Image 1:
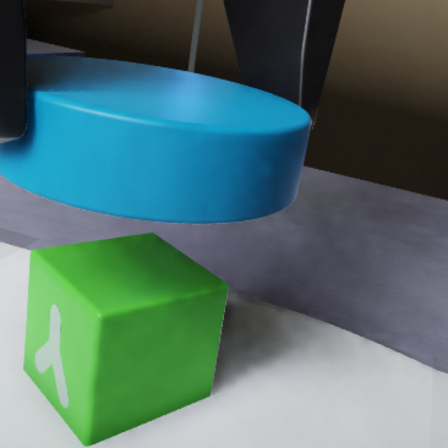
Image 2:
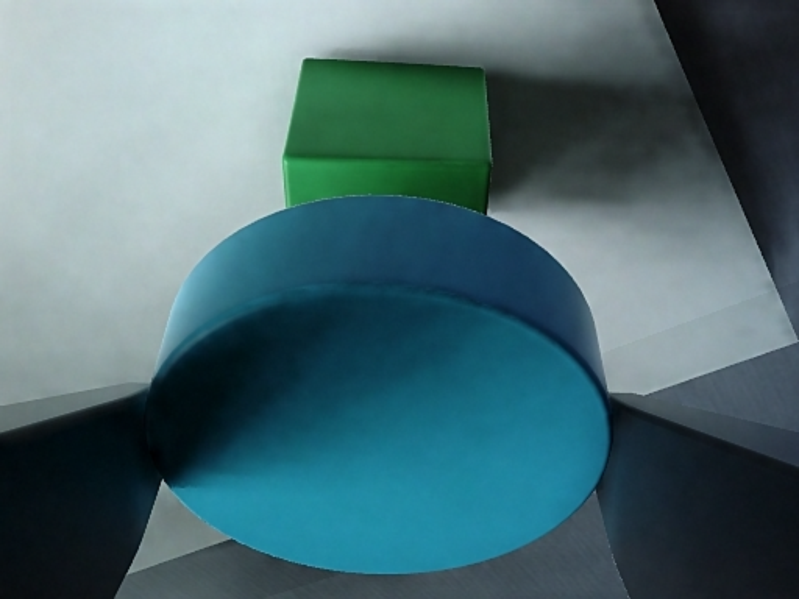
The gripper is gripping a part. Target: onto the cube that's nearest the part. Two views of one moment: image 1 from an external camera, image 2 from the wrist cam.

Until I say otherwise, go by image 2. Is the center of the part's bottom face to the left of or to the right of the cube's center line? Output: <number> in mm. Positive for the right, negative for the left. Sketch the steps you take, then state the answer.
Leading end at [382, 360], cube at [385, 243]
Gap along the axis ≈ 19.7 mm
Pushed straight on, it lands at [388, 256]
Its miss has a component of 2.9 px to the right
Scale that way ≈ 7.32 px/mm
Offset = 2.9 / 7.32 = 0.4 mm
Final answer: 0.4
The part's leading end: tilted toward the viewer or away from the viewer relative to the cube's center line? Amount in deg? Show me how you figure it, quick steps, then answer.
Leading end at [382, 360]
10 mm back along its center line: [379, 425]
If it were straight, that would be at [379, 425]
The difference has a component of 0.4 px away from the viewer
At about 5.56 px/mm, that's 0.4 / 5.56 = 0.1 mm
Its tail end leans asin(0.1 / 10) = 1° that way, so its leading end points toward the viewer
Final answer: 1° toward
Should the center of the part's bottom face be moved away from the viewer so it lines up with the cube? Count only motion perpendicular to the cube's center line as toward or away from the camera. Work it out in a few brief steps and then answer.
Image 2: leading end at [382, 360], cube at [385, 243]
Image 1: leading end at [150, 168], cube at [130, 266]
Let g be the gap along the axis, d the offset away from image 2's camera, and s the offset to the right in image 2
s ≈ 0.4 mm
In image 2 it looks 14.3 mm out along the axis: 0.64 g + 0.77 d = 14.3
In image 1 it looks 17.0 mm out along the axis: 0.9 g - 0.37 d + 0.22 s = 17.0
Solving: g = 19.7 mm, d = 2.2 mm
Final answer: no
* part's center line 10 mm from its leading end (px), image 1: [158, 112]
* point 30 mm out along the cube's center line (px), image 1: [148, 107]
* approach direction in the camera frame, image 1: [-0.18, 0.94, 0.30]
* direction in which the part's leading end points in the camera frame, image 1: [-0.19, 0.94, 0.30]
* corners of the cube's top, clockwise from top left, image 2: [278, 156], [495, 162], [478, 318], [291, 312]
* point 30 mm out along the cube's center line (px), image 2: [376, 414]
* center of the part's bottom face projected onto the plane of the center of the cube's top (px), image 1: [138, 271]
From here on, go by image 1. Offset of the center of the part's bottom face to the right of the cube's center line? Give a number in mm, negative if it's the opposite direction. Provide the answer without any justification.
1.5
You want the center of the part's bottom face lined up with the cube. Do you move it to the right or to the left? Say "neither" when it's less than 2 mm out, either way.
neither
